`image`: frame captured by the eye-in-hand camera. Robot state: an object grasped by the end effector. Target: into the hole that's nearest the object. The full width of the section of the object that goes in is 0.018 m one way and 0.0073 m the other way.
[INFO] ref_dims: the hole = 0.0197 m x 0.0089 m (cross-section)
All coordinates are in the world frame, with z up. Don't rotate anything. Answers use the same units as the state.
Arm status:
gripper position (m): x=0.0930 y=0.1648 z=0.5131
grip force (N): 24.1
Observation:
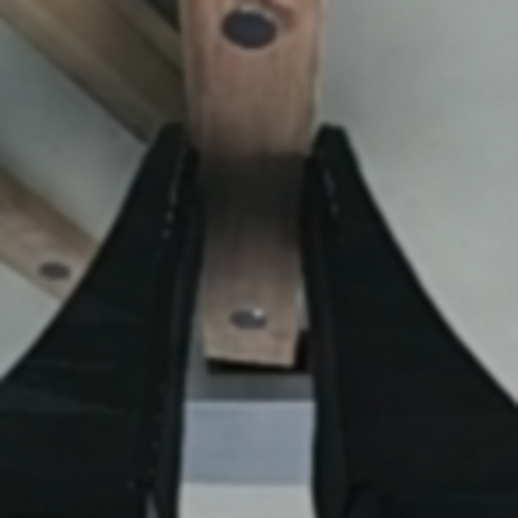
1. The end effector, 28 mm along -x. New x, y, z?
x=0.0650 y=0.1648 z=0.5131
